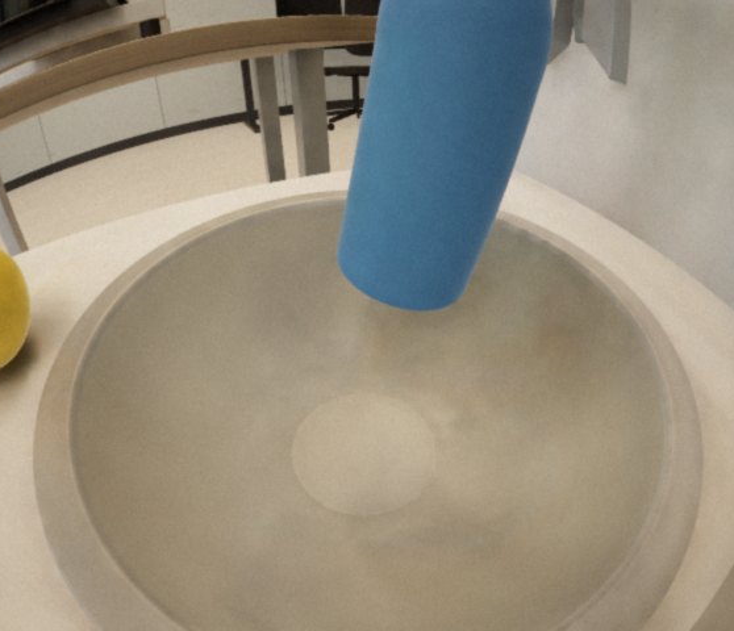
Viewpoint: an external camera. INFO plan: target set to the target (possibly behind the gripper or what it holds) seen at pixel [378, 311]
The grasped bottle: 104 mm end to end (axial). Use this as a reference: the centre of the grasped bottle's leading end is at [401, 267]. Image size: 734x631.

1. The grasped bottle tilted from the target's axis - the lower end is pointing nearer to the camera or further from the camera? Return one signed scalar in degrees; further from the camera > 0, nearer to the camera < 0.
3

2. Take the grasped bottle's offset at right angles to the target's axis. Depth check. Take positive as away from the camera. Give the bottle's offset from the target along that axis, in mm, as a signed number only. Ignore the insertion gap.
+13

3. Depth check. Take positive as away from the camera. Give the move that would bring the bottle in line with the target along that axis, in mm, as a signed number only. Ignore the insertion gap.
-13

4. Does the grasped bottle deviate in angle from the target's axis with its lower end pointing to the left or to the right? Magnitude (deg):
Left, 11°

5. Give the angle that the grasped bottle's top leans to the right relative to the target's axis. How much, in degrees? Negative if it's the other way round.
11
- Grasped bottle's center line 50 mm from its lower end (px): [458, 57]
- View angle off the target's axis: 51°
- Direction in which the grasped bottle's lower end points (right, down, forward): [-0.11, 0.71, 0.69]
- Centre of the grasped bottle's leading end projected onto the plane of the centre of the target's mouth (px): [400, 280]
